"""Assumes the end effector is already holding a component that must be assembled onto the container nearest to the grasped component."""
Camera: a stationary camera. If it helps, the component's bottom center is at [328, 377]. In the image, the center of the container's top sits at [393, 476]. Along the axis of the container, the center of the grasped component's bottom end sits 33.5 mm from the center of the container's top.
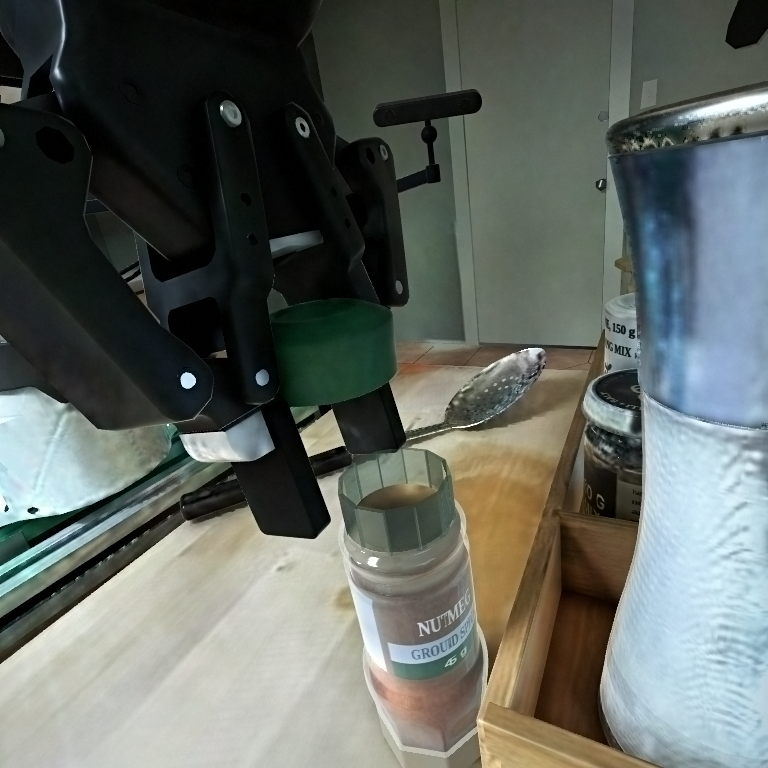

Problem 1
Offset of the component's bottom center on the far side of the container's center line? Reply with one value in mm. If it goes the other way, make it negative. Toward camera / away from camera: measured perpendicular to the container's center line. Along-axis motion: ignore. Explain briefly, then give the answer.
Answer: Bottom at [328, 377], container at [393, 476]
Gap along the axis ≈ 33.5 mm
Pushed straight on, it lands at [349, 477]
Its miss has a component of 8.3 px further from the camera
Scale that way ≈ 1.78 px/mm
Offset = 8.3 / 1.78 = 4.7 mm
=> 4.7
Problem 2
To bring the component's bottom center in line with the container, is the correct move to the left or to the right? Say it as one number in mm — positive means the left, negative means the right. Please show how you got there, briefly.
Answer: Bottom at [328, 377], container at [393, 476]
Gap along the axis ≈ 33.5 mm
Pushed straight on, it lands at [349, 477]
Its miss has a component of 43.3 px to the left
Scale that way ≈ 3.28 px/mm
Offset = 43.3 / 3.28 = 13.2 mm
=> -13.2
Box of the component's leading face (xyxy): [257, 353, 397, 407]
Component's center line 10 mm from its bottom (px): [321, 343]
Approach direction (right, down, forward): [0.15, 0.92, 0.37]
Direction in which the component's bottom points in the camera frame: [0.14, 0.92, 0.37]
